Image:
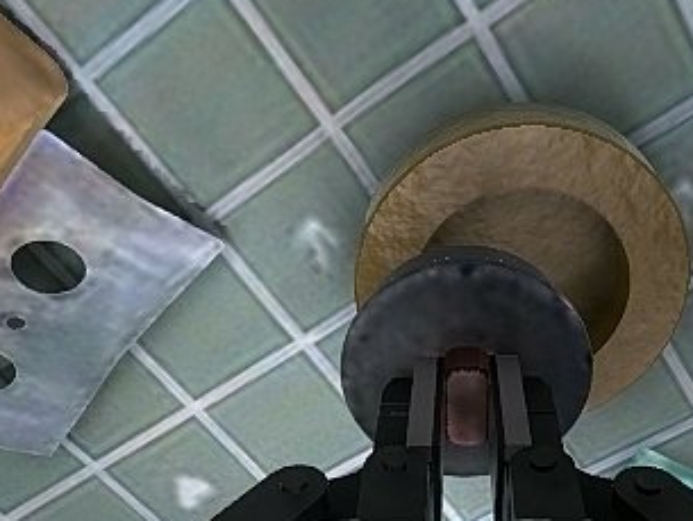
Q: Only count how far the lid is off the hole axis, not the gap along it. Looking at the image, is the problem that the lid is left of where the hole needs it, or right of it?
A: It's left of it.
